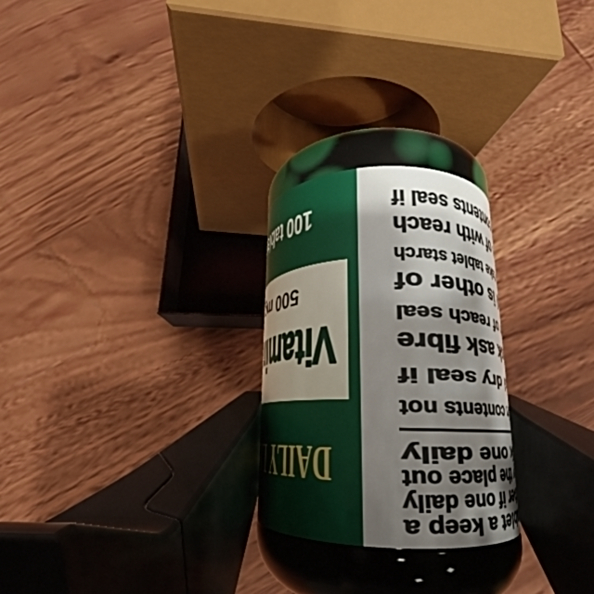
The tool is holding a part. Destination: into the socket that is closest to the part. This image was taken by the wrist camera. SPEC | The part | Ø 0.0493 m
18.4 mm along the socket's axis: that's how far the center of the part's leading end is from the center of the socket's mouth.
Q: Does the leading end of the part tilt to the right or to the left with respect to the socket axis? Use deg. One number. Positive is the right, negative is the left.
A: -1

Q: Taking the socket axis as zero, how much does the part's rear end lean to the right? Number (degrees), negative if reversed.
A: 1

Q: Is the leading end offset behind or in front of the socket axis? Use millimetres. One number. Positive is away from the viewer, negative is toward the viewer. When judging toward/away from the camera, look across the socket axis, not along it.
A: -11.6

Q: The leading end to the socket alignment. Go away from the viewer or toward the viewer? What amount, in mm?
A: Away, 11.6 mm

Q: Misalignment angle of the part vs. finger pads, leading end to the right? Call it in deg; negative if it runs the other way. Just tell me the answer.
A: 0

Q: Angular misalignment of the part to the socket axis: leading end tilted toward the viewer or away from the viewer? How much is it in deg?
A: Toward, 1 deg
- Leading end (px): (373, 180)
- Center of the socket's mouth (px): (344, 142)
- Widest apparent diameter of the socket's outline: 188 px
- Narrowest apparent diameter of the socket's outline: 111 px
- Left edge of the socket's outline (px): (253, 146)
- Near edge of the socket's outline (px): (340, 76)
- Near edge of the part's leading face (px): (376, 121)
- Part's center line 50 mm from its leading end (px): (379, 394)
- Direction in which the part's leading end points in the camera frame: [0.02, -0.96, 0.27]
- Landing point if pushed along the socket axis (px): (372, 113)
